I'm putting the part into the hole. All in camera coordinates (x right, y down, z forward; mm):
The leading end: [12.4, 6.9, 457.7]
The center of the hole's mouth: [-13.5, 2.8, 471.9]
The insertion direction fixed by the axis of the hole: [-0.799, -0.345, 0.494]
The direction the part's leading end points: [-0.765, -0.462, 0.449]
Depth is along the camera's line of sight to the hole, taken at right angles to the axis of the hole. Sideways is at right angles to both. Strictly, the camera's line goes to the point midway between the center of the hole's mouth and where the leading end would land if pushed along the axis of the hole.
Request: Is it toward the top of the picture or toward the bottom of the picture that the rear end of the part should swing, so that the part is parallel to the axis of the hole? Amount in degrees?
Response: Up, 7°
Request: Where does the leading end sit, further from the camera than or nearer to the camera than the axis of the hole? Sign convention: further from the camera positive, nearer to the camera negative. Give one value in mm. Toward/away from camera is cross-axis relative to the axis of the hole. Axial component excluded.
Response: 0.1
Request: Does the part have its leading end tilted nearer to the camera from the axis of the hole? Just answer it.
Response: Yes
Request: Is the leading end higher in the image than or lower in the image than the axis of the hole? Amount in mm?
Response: Higher, 6.5 mm
